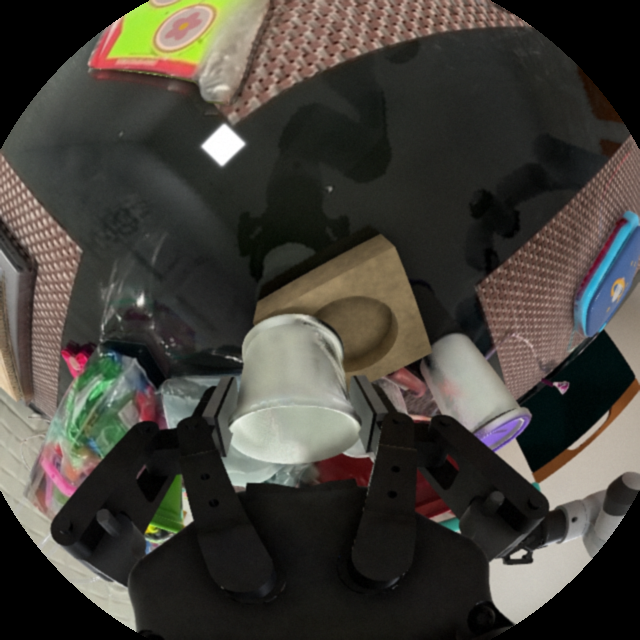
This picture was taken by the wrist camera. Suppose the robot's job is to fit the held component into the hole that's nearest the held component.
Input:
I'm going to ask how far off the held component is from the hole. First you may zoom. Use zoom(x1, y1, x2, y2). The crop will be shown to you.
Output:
zoom(90, 170, 410, 490)
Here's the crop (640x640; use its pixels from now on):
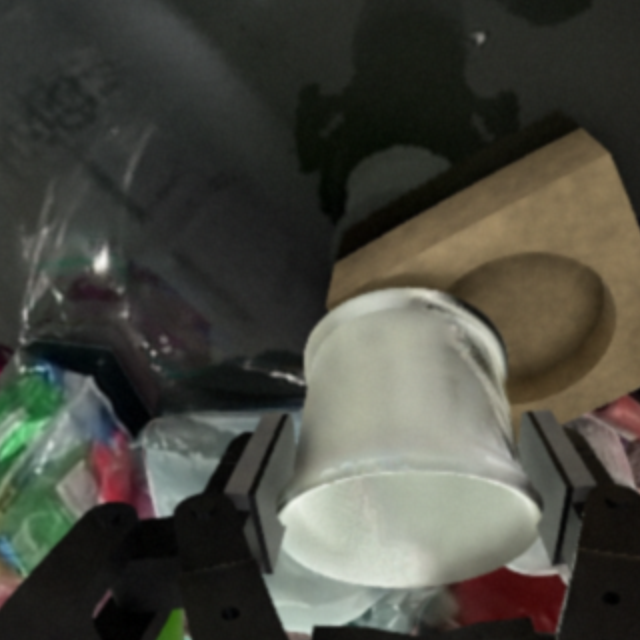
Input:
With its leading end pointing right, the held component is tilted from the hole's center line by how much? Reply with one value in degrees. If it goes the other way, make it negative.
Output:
1
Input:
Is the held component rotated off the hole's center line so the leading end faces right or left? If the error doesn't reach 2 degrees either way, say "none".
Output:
none
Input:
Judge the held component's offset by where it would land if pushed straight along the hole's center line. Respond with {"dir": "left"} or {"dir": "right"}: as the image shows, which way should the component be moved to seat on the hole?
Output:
{"dir": "right"}
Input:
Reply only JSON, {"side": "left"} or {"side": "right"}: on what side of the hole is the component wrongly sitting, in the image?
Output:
{"side": "left"}
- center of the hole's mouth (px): [522, 337]
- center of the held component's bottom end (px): [406, 366]
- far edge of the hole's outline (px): [526, 404]
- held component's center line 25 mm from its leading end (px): [406, 428]
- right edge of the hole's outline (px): [616, 321]
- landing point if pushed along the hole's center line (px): [405, 352]
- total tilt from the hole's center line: 2 degrees
